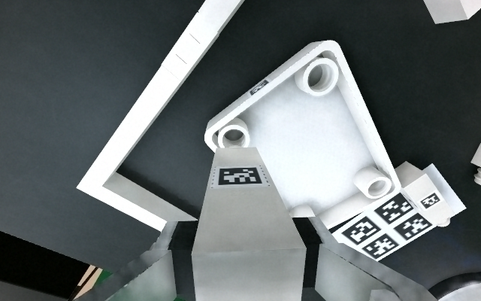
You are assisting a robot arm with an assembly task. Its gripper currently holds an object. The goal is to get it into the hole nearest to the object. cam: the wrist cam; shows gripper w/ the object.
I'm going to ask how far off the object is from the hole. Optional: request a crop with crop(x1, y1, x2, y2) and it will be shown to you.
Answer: crop(170, 90, 330, 250)
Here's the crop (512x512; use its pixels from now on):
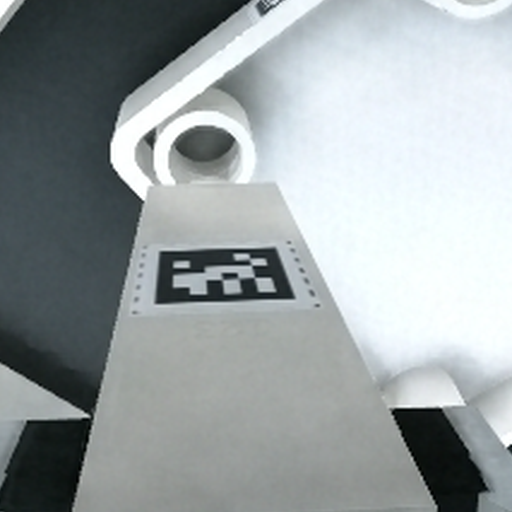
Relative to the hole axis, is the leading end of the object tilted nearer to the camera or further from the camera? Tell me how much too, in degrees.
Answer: 9.9 degrees further
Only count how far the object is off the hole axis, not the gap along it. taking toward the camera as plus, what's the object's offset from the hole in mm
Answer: -1.8 mm
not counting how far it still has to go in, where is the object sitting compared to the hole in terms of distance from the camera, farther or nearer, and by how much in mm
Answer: farther, 1.8 mm
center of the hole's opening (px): (205, 161)
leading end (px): (210, 210)
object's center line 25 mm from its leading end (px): (213, 242)
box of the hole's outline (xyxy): [168, 125, 242, 195]
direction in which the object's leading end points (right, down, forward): [-0.06, -0.28, 0.96]
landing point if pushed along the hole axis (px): (206, 166)
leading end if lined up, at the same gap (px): (209, 204)
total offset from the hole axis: 1.8 mm
